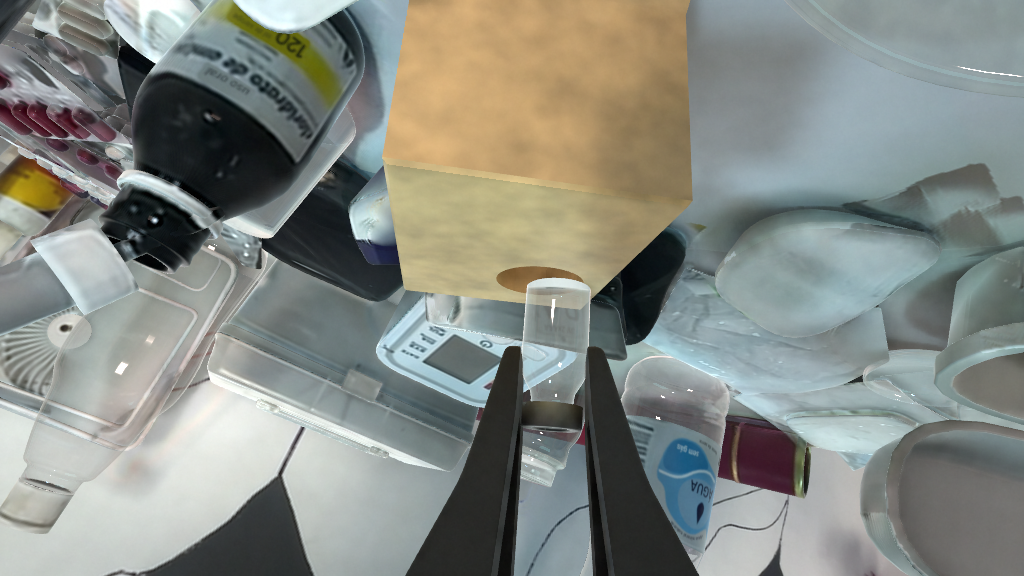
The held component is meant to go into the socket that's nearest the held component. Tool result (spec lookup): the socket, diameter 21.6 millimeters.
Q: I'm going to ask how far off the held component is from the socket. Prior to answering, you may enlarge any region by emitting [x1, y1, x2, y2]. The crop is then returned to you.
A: [390, 230, 630, 470]
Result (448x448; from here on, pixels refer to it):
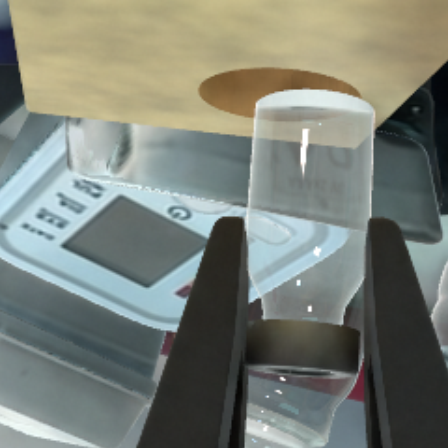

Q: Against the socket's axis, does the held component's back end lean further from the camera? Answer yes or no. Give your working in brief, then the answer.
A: If it were straight, the held component would be seen about 72° from end-on
It's seen about 70° from end-on
Its back end leans 72 - 70 = 2° nearer to the camera, so its leading end points further from the camera
Answer: no

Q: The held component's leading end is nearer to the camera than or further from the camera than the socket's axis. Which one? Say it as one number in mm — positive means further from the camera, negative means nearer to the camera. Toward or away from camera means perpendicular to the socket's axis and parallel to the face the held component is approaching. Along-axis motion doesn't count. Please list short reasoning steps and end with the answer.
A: Leading end at (314, 110), socket at (279, 96)
Gap along the axis ≈ 0.5 mm
Pushed straight in, it lands at (314, 106)
Its miss has a component of 8.2 px further from the camera
Scale that way ≈ 2.39 px/mm
Offset = 8.2 / 2.39 = 3.4 mm
Answer: +3.4

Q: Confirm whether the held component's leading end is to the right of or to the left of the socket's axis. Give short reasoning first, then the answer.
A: Leading end at (314, 110), socket at (279, 96)
Gap along the axis ≈ 0.5 mm
Pushed straight in, it lands at (314, 106)
Its miss has a component of 35.8 px to the right
Scale that way ≈ 7.49 px/mm
Offset = 35.8 / 7.49 = 4.8 mm
Answer: right
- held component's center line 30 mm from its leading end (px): (302, 336)
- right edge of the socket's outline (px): (361, 101)
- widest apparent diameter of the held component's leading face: 119 px
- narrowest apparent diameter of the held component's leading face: 40 px
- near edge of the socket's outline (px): (279, 68)
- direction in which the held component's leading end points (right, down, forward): [0.08, -0.94, 0.34]
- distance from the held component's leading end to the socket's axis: 5.9 mm
